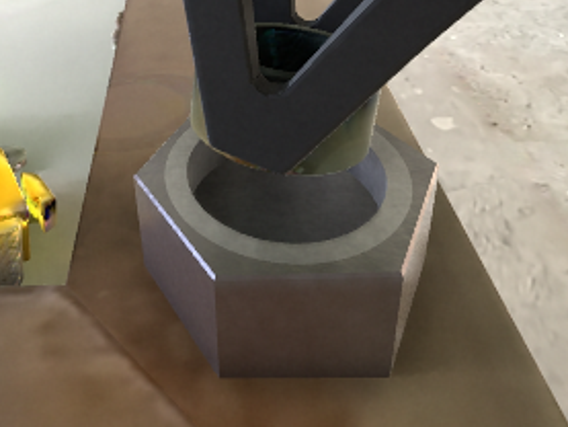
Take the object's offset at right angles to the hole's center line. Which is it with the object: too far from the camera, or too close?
Too far from the camera, 6.4 mm.
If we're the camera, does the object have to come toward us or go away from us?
toward us
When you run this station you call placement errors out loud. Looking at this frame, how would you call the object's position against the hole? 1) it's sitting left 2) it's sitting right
1
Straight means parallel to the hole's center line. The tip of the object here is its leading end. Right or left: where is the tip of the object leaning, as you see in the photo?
left
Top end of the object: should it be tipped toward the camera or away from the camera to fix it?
toward
